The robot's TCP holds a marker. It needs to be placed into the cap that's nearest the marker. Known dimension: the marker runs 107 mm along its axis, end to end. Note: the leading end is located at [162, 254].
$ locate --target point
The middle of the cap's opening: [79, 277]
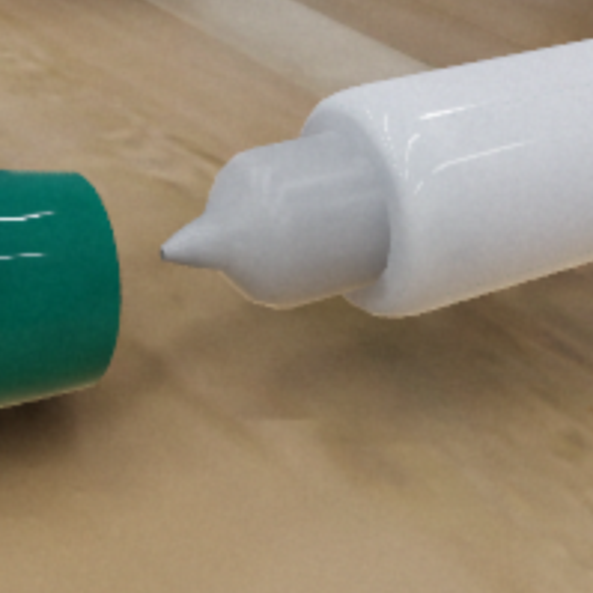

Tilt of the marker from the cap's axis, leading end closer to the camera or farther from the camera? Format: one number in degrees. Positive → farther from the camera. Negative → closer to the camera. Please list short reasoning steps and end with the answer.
Leading end at [162, 254]
30 mm back along its center line: [504, 168]
If it were straight, that would be at [485, 222]
The difference has a component of 31.3 px closer to the camera
At about 8.74 px/mm, that's 31.3 / 8.74 = 3.6 mm
Its back end leans asin(3.6 / 30) = 7° that way, so its leading end points farther from the camera
Answer: 7
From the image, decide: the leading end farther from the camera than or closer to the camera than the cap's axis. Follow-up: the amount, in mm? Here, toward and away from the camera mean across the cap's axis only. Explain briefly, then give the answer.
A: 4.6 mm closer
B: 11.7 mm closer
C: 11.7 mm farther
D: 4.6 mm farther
Leading end at [162, 254], cap at [79, 277]
Gap along the axis ≈ 4.5 mm
Pushed straight in, it lands at [102, 260]
Its miss has a component of 25.0 px closer to the camera
Scale that way ≈ 5.45 px/mm
Offset = 25.0 / 5.45 = 4.6 mm
Answer: A
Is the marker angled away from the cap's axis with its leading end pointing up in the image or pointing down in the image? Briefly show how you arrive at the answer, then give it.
Leading end at [162, 254]
30 mm back along its center line: [504, 168]
If it were straight, that would be at [485, 222]
The difference has a component of 50.5 px up in the image
At about 12.4 px/mm, that's 50.5 / 12.4 = 4.1 mm
Its back end leans asin(4.1 / 30) = 8° that way, so its leading end points down in the image
Answer: down
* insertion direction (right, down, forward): [-0.89, 0.00, -0.46]
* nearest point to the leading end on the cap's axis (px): [136, 270]
